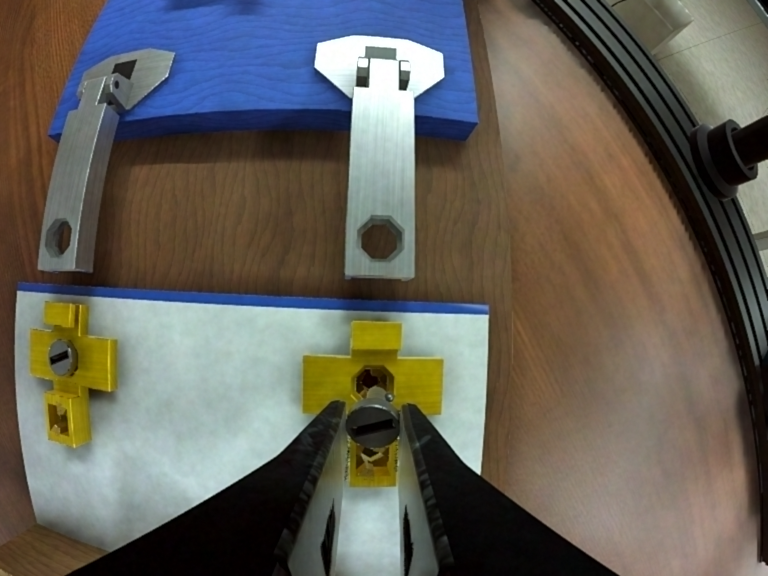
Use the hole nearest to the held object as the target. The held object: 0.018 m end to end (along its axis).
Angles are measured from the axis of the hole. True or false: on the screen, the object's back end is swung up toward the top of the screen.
False

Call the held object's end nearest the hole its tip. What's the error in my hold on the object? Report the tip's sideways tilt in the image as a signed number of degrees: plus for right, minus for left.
9°

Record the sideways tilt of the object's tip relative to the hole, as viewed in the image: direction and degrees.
Right, 9°

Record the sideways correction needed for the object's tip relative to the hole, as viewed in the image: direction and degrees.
Left, 9°
